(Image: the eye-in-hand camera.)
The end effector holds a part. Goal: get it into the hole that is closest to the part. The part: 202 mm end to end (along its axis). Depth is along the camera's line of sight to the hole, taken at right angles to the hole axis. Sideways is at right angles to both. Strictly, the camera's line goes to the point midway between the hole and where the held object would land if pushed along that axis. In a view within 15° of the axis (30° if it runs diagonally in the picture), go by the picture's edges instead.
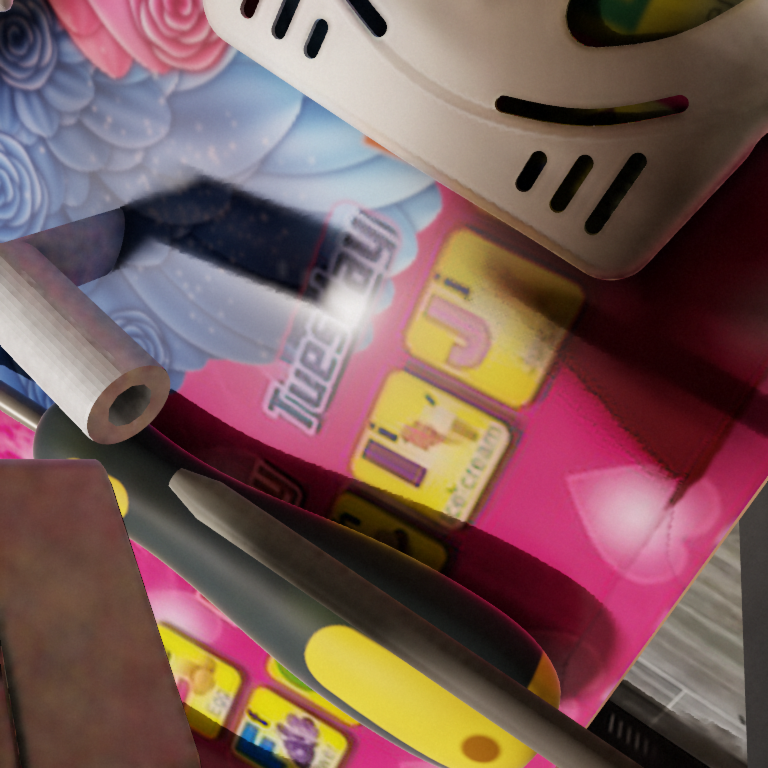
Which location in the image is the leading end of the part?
[175, 477]
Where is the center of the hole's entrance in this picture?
[130, 405]
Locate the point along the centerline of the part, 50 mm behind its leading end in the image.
[471, 680]
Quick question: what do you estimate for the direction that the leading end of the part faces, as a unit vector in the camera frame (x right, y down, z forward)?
[-0.83, -0.53, 0.15]
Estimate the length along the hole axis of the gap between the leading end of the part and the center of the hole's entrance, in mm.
23.0 mm
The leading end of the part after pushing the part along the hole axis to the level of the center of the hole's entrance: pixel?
[82, 383]
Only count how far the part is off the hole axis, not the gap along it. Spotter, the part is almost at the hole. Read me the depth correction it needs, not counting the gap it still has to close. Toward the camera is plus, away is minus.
-13.0 mm
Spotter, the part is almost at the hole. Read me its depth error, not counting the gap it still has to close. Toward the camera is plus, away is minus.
+13.0 mm
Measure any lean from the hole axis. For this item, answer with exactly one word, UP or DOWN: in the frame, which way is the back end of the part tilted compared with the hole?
UP
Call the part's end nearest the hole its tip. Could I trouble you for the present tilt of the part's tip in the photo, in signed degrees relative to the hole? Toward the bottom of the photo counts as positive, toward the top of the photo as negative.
+9.9°
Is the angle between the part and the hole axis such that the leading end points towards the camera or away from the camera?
Towards
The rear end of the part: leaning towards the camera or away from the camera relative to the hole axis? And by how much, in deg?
Away, 12.1°
